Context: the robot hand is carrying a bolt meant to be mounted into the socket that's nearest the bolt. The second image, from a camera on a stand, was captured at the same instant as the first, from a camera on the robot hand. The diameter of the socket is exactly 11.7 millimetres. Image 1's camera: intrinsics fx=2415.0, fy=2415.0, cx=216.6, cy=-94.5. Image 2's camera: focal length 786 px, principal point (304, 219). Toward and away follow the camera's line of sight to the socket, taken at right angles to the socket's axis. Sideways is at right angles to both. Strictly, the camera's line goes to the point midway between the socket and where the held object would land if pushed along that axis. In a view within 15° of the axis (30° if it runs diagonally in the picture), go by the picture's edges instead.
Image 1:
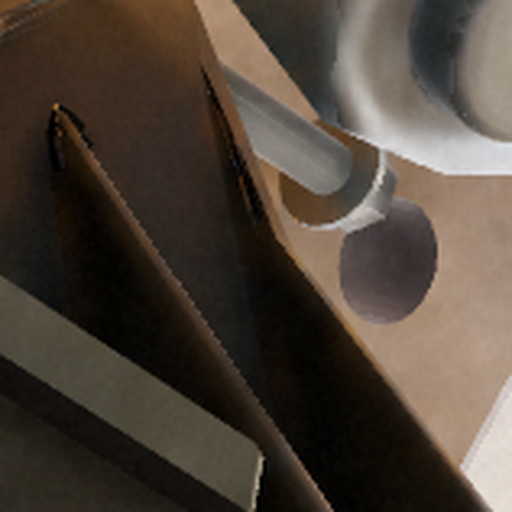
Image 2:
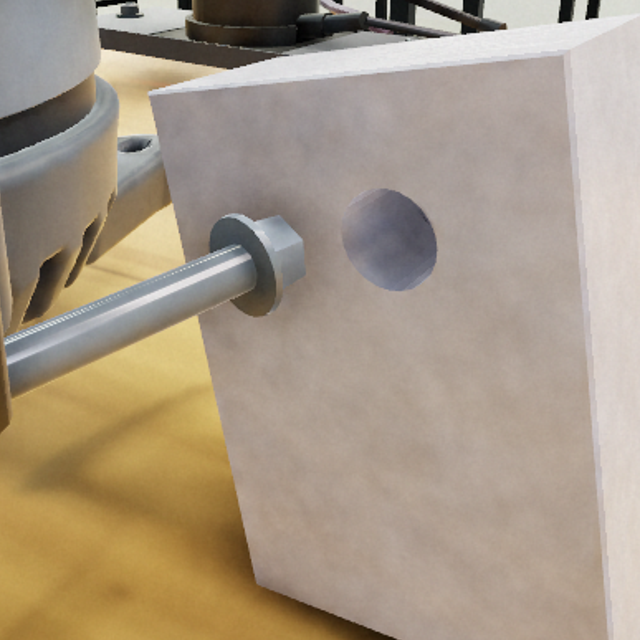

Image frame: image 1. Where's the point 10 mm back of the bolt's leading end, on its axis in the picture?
(303, 151)

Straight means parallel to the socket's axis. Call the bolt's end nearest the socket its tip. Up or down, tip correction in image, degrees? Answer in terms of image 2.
Up 6°

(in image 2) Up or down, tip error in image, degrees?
Down 6°

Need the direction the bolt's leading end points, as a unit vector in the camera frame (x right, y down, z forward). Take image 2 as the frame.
[0.73, -0.30, 0.62]

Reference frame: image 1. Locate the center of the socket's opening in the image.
(387, 260)

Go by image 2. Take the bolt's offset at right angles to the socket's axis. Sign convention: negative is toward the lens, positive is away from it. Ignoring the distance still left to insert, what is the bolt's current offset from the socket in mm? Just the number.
4.4

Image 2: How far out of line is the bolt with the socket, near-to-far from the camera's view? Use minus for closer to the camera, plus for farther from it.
+4.4 mm

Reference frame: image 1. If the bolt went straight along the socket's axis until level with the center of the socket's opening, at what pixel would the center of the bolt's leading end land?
(434, 212)

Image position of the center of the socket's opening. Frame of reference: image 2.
(387, 240)

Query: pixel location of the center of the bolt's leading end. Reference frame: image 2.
(286, 247)

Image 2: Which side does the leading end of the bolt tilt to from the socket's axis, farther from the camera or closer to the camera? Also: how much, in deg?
11° closer

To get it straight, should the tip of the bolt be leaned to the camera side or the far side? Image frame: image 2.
Lean it 11° to the far side.

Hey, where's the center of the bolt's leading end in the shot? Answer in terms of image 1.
(366, 194)

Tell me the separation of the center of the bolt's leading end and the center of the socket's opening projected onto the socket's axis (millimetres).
9.4

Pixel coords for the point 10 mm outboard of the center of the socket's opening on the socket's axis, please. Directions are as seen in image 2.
(337, 274)

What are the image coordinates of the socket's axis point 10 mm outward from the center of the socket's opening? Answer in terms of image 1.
(313, 242)

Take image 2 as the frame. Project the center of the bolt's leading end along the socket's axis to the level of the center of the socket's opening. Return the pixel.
(336, 219)
